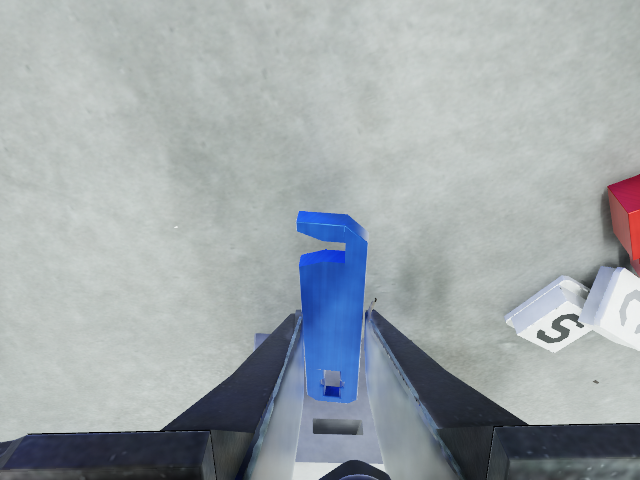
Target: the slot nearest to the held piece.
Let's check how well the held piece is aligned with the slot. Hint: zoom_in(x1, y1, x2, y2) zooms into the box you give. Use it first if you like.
zoom_in(250, 270, 460, 480)
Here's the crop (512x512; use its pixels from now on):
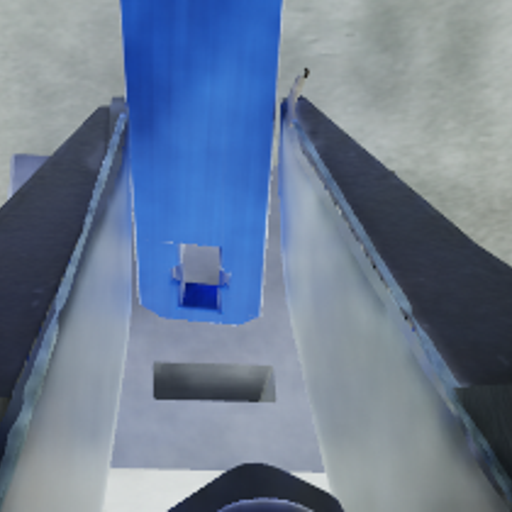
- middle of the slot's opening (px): x=214, y=382
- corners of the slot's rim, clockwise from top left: x=152, y=361, x=273, y=365, x=276, y=402, x=153, y=399
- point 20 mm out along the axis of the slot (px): x=233, y=308
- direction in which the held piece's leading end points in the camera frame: [0.02, 0.72, 0.69]
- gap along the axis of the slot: 19 mm
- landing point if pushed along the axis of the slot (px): x=184, y=380
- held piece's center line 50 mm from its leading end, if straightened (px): x=259, y=58

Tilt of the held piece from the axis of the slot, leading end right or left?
right

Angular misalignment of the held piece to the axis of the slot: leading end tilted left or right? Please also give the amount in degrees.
right, 6.4°

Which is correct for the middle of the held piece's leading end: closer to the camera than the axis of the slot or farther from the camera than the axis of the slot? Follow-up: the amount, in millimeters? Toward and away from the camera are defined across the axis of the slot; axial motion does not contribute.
closer, 1 mm

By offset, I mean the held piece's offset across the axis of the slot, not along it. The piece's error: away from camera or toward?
Toward the camera.

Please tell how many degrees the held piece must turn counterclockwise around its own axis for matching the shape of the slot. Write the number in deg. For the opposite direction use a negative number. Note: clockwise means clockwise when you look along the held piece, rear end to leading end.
8.6

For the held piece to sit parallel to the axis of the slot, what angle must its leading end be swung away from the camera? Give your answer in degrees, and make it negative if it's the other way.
-3.4

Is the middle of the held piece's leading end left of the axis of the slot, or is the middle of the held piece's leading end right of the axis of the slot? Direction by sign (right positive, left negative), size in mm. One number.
-4

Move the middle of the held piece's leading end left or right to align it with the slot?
right

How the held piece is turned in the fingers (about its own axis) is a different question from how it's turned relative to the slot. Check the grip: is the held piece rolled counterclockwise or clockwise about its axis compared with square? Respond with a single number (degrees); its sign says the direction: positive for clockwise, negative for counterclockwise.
8.0
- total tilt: 7.2°
